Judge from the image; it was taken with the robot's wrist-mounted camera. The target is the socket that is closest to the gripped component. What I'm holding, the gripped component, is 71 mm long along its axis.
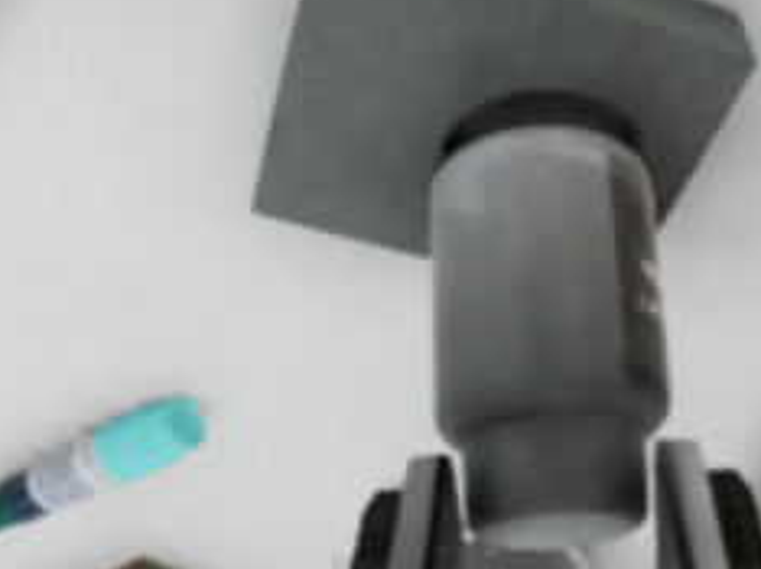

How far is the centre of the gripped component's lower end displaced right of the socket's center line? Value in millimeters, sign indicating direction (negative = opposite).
0

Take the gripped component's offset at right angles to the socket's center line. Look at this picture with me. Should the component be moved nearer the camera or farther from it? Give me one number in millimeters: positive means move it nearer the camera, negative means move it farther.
-3 mm

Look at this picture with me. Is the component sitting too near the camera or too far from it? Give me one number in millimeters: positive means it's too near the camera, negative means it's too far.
+3 mm

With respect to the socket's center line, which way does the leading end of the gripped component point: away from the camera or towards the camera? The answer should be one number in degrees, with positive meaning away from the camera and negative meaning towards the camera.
-16

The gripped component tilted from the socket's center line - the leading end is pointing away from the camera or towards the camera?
towards

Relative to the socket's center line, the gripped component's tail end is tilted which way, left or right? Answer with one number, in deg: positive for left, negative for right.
-1
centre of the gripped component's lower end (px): (539, 184)
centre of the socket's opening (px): (541, 173)
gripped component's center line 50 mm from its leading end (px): (552, 415)
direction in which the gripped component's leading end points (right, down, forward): [-0.06, -0.83, 0.56]
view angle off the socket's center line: 38°
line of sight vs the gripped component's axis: 55°
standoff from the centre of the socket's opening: 8 mm
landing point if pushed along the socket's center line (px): (538, 160)
